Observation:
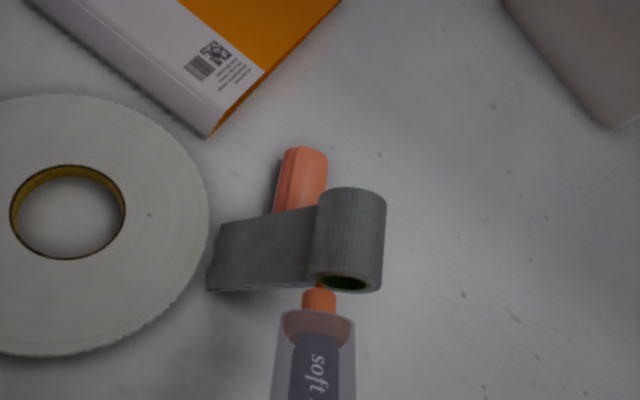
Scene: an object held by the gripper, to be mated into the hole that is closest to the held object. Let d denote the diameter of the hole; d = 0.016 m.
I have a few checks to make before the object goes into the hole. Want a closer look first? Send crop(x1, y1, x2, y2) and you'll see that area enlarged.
crop(220, 260, 360, 400)
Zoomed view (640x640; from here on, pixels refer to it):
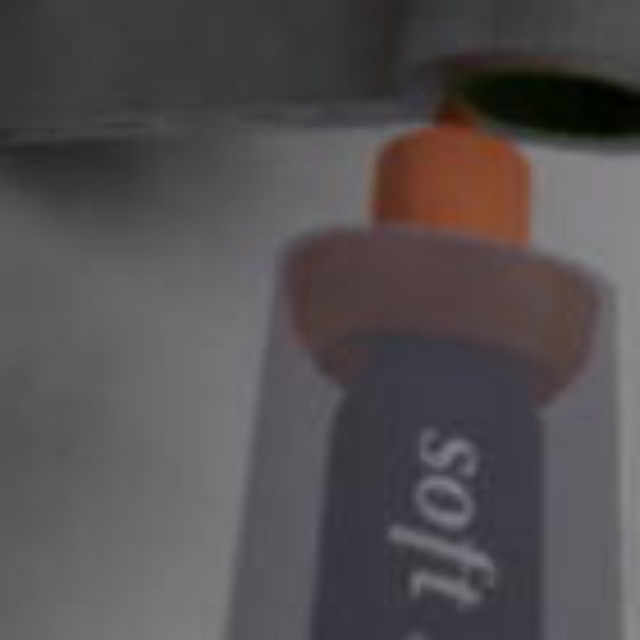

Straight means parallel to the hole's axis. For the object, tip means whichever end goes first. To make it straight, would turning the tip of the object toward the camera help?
Yes

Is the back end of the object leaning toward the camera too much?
Yes

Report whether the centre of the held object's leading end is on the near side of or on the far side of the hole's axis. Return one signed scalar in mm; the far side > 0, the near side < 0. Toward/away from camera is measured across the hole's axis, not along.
0.6

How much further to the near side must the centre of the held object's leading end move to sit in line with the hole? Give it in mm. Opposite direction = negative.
0.6

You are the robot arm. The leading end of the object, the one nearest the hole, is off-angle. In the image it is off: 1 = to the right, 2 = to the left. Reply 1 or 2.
2

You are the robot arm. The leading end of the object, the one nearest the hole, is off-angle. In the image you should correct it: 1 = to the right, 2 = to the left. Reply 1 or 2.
1

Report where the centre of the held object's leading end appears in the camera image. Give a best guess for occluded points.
[457, 102]

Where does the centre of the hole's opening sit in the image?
[565, 106]

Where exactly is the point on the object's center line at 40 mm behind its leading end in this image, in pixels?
[429, 613]

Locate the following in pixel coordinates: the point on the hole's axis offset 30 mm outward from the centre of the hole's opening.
[519, 520]

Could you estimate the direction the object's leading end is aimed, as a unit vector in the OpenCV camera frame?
[0.04, -0.65, 0.76]

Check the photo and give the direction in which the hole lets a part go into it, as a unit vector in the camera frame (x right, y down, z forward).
[0.13, -0.89, 0.44]

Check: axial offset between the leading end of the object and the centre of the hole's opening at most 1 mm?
Yes

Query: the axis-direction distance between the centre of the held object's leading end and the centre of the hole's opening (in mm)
0.7 mm

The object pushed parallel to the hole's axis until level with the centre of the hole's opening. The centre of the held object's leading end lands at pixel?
[458, 94]

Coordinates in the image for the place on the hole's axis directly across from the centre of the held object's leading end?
[564, 114]
